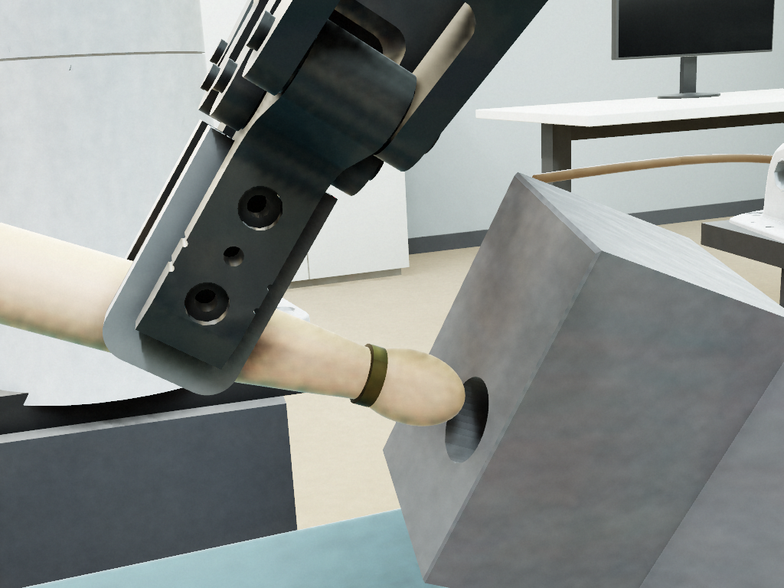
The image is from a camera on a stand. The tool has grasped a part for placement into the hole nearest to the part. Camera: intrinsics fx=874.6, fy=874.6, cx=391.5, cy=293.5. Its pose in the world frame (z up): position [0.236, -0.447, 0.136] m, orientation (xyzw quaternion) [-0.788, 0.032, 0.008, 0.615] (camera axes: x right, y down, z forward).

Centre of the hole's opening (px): [466, 419]

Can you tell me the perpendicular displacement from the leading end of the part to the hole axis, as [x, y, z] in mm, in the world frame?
[-0.7, -1.9, -2.6]
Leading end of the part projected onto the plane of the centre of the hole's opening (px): [467, 403]

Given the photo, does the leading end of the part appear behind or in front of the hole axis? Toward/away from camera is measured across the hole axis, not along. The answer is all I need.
Behind

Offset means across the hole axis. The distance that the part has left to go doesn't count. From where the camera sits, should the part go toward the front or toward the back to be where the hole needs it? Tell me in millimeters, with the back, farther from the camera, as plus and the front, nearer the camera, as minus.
-1.0 mm
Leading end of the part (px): [461, 401]

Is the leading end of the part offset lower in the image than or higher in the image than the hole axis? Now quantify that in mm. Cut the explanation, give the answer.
Higher, 3.1 mm

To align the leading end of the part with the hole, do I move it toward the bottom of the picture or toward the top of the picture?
Down
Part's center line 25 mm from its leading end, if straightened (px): [339, 367]

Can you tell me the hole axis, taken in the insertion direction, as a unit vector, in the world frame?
[0.89, 0.21, -0.40]
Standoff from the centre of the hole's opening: 1.4 mm

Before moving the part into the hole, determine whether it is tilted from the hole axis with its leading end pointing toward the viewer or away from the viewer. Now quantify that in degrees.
Toward, 1°
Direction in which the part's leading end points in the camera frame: [0.90, 0.28, 0.32]
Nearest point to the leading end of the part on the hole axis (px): [459, 417]

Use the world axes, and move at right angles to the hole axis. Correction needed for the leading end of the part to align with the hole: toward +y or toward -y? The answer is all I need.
-y
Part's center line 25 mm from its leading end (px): [339, 367]
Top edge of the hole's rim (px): [477, 376]
